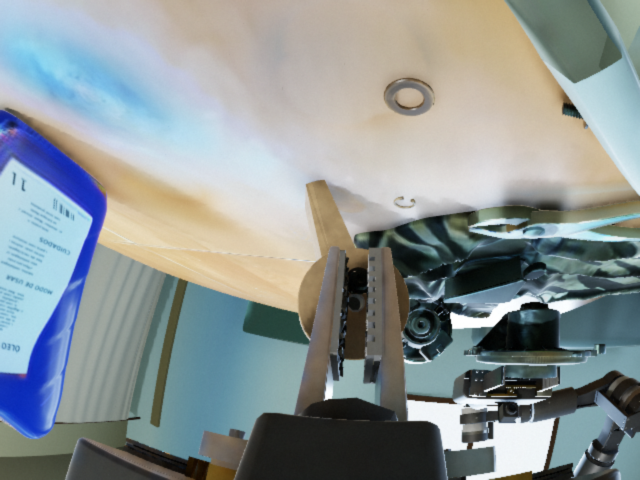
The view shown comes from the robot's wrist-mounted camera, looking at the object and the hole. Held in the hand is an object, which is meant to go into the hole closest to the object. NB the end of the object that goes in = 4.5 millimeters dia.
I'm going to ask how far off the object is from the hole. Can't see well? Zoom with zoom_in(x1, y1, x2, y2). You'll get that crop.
zoom_in(300, 240, 400, 340)
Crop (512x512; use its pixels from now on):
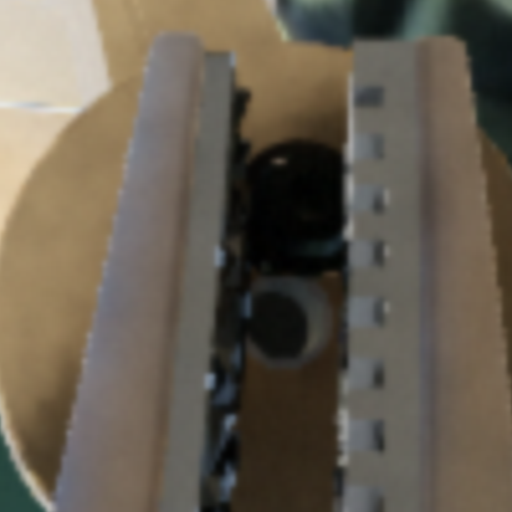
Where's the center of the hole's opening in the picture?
(284, 319)
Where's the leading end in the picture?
(273, 250)
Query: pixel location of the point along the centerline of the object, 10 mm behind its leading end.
(308, 202)
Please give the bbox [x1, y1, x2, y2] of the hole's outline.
[244, 280, 323, 359]
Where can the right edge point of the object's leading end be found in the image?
(303, 250)
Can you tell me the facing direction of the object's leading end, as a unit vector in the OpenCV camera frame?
[-0.14, 0.46, 0.87]
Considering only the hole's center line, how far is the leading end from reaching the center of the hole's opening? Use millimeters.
Unclear from nearly end-on: about 7 to 21 mm. A look from the side would help.
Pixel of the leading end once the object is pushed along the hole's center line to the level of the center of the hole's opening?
(241, 284)
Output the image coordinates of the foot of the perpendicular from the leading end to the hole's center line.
(322, 290)
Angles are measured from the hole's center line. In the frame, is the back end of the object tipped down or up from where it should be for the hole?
up
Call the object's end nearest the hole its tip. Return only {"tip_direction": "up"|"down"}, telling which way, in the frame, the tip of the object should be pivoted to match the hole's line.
{"tip_direction": "up"}
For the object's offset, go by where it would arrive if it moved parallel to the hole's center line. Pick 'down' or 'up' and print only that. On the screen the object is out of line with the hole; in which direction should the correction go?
down
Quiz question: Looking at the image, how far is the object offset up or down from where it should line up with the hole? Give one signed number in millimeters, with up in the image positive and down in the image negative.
+3 mm
